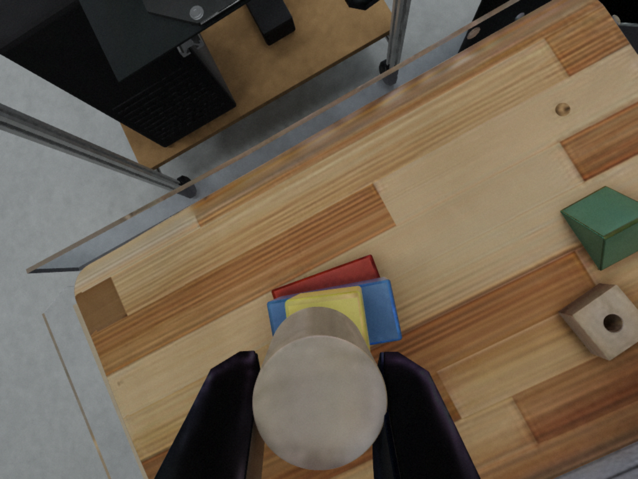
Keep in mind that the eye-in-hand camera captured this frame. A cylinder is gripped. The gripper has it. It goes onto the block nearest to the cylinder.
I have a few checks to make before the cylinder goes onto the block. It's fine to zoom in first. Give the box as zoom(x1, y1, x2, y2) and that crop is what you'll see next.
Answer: zoom(230, 210, 440, 420)
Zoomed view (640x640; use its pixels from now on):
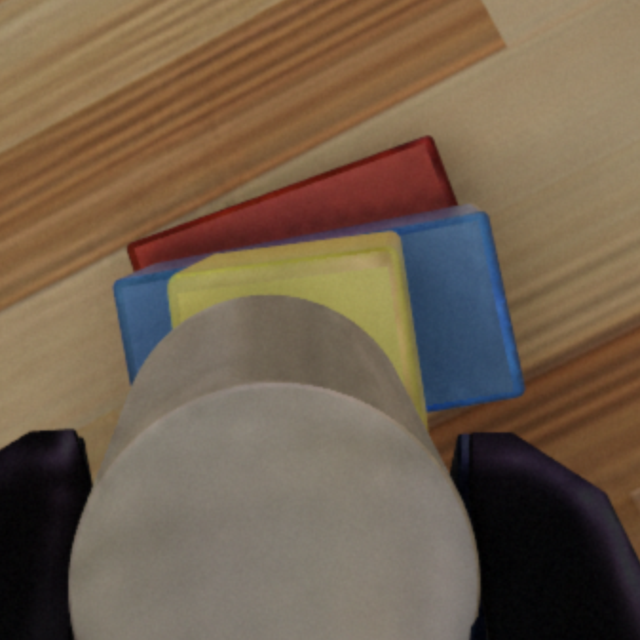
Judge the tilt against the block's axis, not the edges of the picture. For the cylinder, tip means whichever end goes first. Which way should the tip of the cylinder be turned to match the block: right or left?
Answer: Right
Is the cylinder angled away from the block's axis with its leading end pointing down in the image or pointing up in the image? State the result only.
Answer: Up
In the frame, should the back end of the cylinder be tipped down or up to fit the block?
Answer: up
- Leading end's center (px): [267, 439]
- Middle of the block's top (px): [294, 377]
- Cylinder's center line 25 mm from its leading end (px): [273, 557]
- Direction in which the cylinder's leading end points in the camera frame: [-0.02, -0.01, 1.00]
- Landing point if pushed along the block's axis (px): [299, 375]
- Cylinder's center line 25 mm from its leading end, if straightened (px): [221, 532]
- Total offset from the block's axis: 0.7 mm
